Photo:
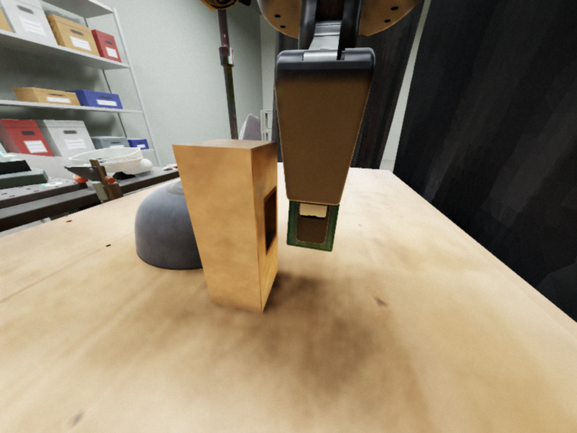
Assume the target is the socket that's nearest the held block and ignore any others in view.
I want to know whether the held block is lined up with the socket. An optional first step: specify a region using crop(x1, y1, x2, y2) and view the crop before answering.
crop(230, 140, 360, 270)
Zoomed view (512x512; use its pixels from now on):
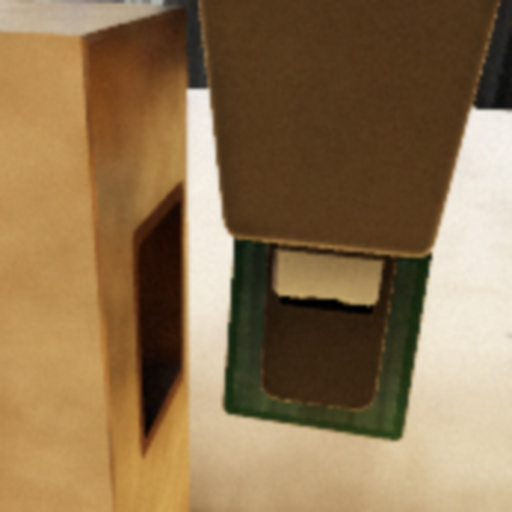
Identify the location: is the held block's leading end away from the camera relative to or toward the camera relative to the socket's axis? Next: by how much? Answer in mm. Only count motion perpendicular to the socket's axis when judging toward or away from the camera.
12 mm away
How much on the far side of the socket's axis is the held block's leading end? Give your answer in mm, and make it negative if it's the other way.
12
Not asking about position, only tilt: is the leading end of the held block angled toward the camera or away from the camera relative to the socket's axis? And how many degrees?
1 deg away
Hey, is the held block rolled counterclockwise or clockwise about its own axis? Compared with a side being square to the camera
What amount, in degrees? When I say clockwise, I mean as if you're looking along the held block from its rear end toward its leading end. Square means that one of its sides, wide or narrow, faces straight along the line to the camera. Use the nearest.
19 deg counterclockwise
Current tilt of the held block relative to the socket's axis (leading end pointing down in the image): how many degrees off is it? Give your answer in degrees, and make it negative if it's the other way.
-1
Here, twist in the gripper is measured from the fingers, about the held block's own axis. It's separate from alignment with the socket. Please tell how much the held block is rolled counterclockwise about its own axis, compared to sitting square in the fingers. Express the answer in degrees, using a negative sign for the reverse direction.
-11
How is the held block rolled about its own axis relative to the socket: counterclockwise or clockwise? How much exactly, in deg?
9 deg clockwise
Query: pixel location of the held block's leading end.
[239, 305]
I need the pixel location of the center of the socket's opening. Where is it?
[162, 317]
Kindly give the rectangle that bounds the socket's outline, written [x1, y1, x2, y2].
[136, 197, 181, 442]
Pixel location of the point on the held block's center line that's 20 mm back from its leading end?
[335, 318]
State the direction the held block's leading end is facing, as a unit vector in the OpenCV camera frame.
[-0.98, -0.13, 0.18]
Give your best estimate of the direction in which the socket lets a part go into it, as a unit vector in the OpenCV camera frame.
[-0.98, -0.11, 0.17]
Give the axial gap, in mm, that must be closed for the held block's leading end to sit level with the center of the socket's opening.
13 mm
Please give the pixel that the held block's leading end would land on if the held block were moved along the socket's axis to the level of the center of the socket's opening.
[179, 298]
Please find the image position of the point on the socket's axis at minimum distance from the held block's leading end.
[227, 325]
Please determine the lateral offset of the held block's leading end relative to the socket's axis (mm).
12
